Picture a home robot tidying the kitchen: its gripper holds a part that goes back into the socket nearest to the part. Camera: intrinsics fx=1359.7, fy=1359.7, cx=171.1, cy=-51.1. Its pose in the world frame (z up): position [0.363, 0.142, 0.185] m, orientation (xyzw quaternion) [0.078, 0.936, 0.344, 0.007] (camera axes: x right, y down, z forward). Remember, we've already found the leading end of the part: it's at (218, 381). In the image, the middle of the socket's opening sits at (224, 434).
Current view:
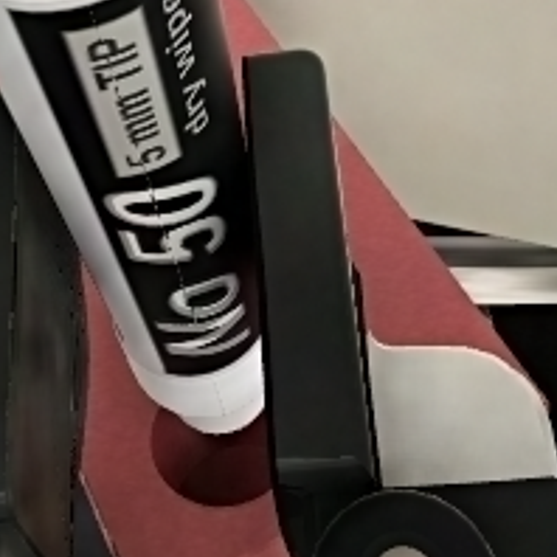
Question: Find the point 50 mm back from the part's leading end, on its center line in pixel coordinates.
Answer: (152, 176)
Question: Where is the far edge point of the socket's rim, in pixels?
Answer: (209, 370)
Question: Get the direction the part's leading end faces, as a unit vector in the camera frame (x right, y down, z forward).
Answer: [0.14, 0.61, 0.78]
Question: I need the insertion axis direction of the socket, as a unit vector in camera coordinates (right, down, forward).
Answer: [0.15, 0.75, 0.64]
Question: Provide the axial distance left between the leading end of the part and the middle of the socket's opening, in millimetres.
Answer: 10.5 mm
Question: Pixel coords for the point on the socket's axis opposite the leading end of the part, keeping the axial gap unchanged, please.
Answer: (212, 387)
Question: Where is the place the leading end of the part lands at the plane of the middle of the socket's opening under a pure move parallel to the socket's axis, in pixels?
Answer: (229, 429)
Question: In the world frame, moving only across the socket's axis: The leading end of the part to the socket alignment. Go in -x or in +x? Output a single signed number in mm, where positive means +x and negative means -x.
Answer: 0.8
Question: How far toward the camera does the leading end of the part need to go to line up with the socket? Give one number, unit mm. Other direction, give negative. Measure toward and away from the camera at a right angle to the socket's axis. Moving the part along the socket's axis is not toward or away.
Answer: 0.5
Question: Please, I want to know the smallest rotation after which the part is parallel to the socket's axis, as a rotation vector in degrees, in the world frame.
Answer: [12, 0, 0]
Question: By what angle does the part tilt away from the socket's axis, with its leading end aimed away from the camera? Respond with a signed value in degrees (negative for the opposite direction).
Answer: 11
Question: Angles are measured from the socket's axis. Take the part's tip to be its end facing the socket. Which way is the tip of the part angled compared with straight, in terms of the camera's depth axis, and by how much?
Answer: Away from the camera, 11°
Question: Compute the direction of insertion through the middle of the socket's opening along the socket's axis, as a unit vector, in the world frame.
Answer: [0.00, 1.00, 0.00]
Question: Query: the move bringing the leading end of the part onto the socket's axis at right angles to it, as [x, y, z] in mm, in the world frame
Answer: [0.8, 0.0, 0.7]
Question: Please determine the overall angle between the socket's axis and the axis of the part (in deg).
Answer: 12 degrees
